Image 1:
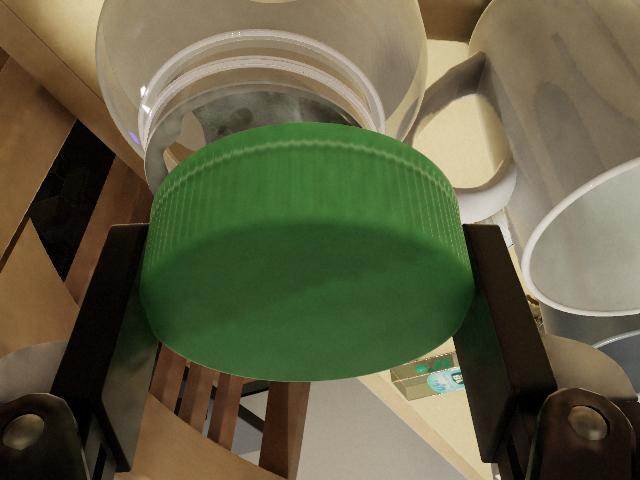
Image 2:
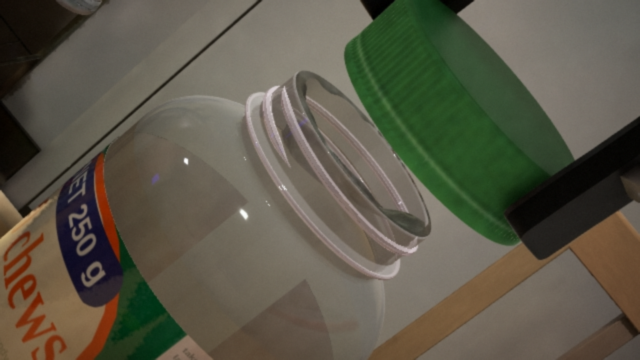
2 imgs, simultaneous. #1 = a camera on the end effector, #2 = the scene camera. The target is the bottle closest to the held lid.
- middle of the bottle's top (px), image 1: (263, 178)
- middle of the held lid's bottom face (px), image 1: (306, 232)
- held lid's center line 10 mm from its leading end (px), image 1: (307, 276)
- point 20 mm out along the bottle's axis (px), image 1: (261, 253)
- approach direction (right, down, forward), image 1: [-0.04, -0.77, 0.63]
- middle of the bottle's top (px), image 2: (365, 152)
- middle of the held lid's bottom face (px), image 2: (434, 141)
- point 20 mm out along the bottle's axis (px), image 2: (432, 99)
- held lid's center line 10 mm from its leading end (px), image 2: (467, 113)
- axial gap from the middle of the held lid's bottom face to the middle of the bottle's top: 15.1 mm
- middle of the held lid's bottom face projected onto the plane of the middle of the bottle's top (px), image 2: (382, 181)
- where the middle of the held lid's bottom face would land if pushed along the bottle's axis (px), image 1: (304, 177)

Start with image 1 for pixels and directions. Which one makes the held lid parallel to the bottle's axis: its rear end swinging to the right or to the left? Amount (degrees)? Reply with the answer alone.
0°

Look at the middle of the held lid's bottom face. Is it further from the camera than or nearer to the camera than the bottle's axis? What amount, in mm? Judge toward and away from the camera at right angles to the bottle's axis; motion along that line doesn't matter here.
nearer, 0.4 mm

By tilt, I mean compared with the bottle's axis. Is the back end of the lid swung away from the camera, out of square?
Yes

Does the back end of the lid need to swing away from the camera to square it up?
No
